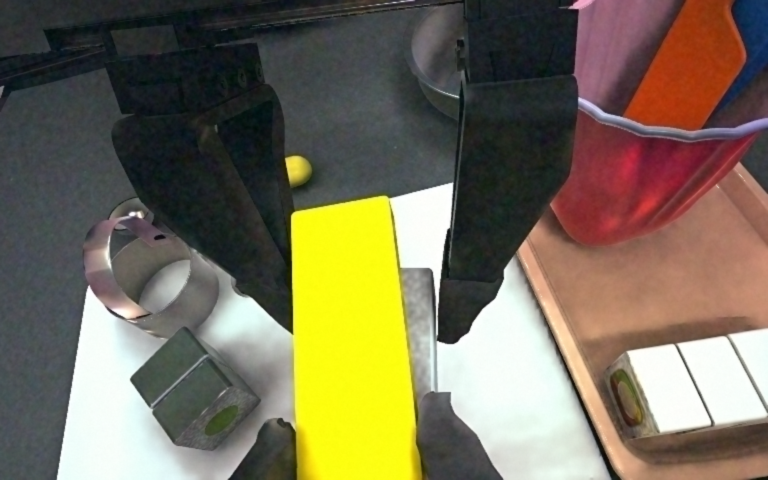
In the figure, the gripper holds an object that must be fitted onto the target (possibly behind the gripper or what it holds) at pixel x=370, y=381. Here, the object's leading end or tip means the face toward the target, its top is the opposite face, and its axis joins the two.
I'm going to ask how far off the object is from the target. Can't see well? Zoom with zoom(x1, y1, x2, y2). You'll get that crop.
zoom(240, 90, 630, 480)
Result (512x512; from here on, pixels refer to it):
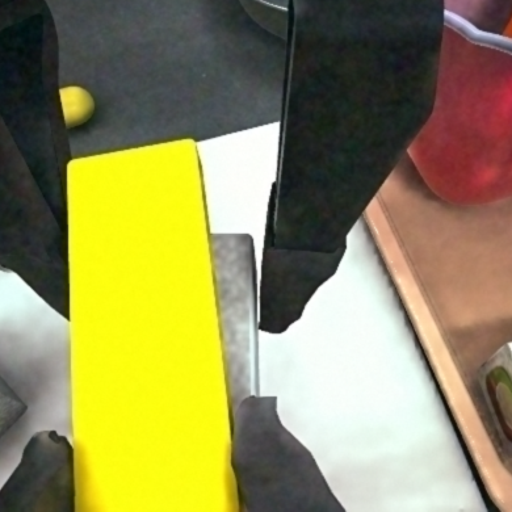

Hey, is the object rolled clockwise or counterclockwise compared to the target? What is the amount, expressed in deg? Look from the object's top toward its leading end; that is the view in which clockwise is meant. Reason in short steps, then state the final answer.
Across its leading end, its midline runs from (89, 366) to (226, 347)
Matched to the target, that would run from (89, 354) to (227, 359)
So it's rolled about 9° counterclockwise
Answer: 9° counterclockwise

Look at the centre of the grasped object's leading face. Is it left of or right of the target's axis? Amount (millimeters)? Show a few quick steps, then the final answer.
Leading end at (157, 356), target at (171, 382)
Gap along the axis ≈ 20.8 mm
Pushed straight on, it lands at (175, 382)
Its miss has a component of 4.0 px right
Scale that way ≈ 4.73 px/mm
Offset = 4.0 / 4.73 = 0.8 mm
Answer: 0.8 mm right

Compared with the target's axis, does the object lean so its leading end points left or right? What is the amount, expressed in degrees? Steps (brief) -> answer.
Leading end at (157, 356)
10 mm back along its center line: (145, 346)
If it were straight, that would be at (145, 340)
The difference has a component of 0.5 px left
At about 6.02 px/mm, that's 0.5 / 6.02 = 0.1 mm
Its top leans asin(0.1 / 10) = 1° that way, so its leading end points right
Answer: 1° right

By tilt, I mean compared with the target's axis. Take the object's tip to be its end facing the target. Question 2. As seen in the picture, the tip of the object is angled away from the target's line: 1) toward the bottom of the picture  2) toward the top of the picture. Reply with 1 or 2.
2

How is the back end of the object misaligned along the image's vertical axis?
Tilted down

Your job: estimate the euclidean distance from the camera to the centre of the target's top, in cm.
12.9 cm
